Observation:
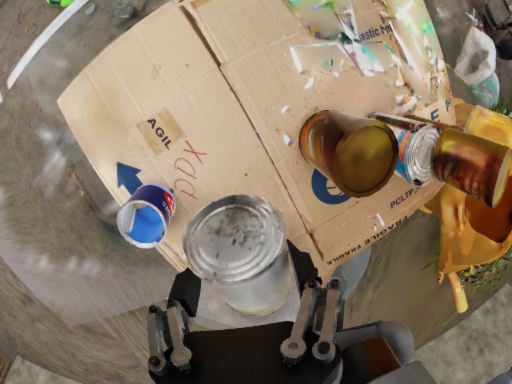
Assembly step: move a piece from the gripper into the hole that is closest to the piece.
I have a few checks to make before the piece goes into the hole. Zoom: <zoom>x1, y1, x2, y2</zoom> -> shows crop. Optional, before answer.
<zoom>190, 210, 360, 380</zoom>
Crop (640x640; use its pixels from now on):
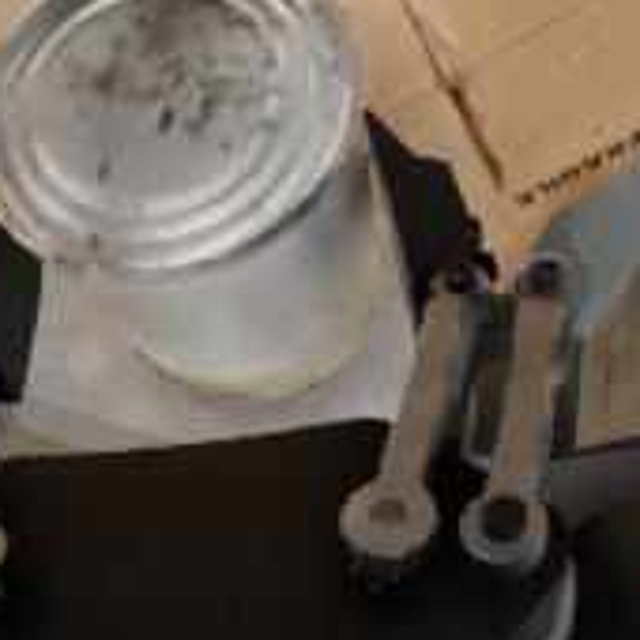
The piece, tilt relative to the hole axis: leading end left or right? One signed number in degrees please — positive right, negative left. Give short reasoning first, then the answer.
Leading end at (247, 272)
50 mm back along its center line: (212, 196)
If it were straight, that would be at (267, 181)
The difference has a component of 50.6 px left
At about 4.43 px/mm, that's 50.6 / 4.43 = 11.4 mm
Its tail end leans asin(11.4 / 50) = 13° that way, so its leading end points right
Answer: 13
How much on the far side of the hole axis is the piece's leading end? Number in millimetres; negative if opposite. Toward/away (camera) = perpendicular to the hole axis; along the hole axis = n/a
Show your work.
Leading end at (247, 272), hole at (242, 289)
Gap along the axis ≈ 29.9 mm
Pushed straight in, it lands at (238, 312)
Its miss has a component of 24.0 px closer to the camera
Scale that way ≈ 2.91 px/mm
Offset = 24.0 / 2.91 = 8.2 mm
Answer: -8.2
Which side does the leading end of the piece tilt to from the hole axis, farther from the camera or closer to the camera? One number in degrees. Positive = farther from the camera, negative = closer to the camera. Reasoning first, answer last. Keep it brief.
Leading end at (247, 272)
50 mm back along its center line: (212, 196)
If it were straight, that would be at (267, 181)
The difference has a component of 22.1 px closer to the camera
At about 3.76 px/mm, that's 22.1 / 3.76 = 5.9 mm
Its tail end leans asin(5.9 / 50) = 7° that way, so its leading end points farther from the camera
Answer: 7
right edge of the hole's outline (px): (365, 312)
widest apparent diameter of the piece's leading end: 272 px
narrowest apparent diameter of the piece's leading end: 240 px
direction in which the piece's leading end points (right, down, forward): [0.16, 0.68, 0.71]
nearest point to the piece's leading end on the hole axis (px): (251, 247)
